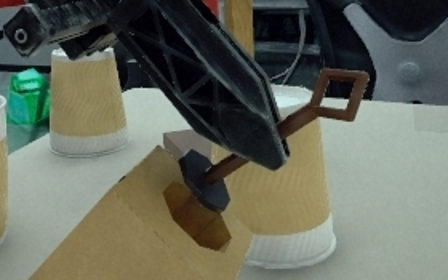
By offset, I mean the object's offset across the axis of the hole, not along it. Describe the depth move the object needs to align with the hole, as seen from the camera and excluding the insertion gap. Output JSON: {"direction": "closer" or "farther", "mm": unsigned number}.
{"direction": "closer", "mm": 6.0}
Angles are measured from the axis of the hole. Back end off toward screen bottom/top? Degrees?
Toward screen bottom, 10.6°
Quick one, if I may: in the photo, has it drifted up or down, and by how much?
Up, 7.3 mm
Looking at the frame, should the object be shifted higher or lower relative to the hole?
Lower
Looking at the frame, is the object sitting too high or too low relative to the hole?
Too high
